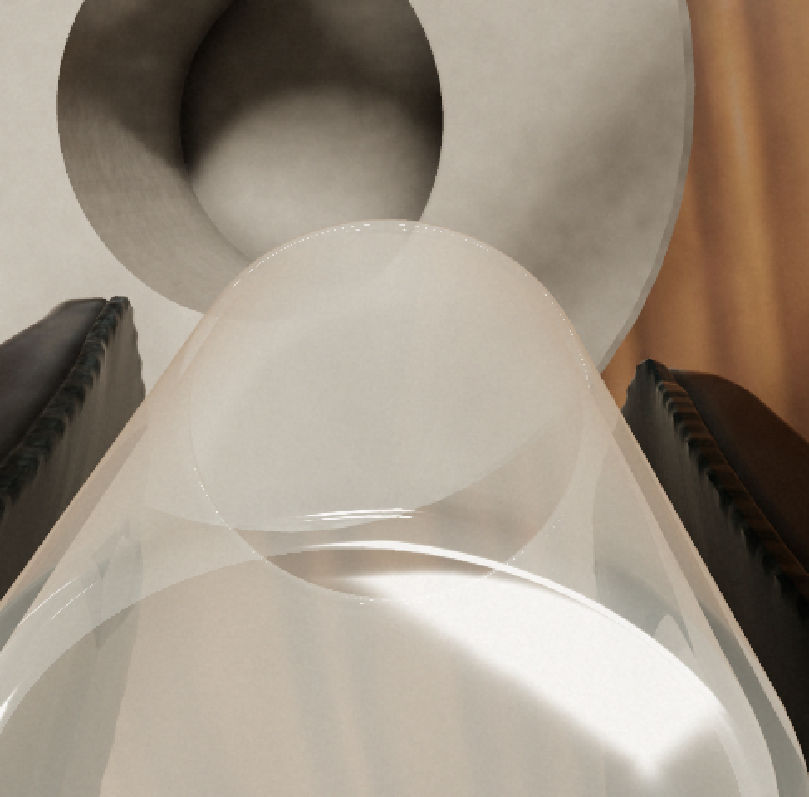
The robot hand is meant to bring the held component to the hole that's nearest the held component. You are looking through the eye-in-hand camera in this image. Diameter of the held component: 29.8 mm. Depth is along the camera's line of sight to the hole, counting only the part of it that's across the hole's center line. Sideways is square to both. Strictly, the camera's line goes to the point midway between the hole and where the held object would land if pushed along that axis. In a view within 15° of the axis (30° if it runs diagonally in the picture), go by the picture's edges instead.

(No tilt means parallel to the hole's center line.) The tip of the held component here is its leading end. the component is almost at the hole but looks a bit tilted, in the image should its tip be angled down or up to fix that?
its tip should be angled down.

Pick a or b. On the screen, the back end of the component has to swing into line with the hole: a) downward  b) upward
b

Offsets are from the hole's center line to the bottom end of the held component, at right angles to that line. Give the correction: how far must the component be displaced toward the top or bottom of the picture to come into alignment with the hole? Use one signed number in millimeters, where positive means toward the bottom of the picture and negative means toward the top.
-24.5 mm

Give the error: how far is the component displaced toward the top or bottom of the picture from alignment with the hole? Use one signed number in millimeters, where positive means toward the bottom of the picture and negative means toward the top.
+24.5 mm

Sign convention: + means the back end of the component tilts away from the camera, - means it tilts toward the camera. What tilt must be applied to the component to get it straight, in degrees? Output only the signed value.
+6

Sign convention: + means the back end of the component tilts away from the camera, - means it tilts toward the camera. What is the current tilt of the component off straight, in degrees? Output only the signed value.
-6

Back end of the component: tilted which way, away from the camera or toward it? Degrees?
Toward the camera, 6°

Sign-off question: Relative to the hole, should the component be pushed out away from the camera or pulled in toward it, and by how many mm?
Out away from the camera, 3.4 mm

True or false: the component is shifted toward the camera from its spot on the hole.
True

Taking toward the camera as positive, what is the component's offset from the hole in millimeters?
3.4 mm
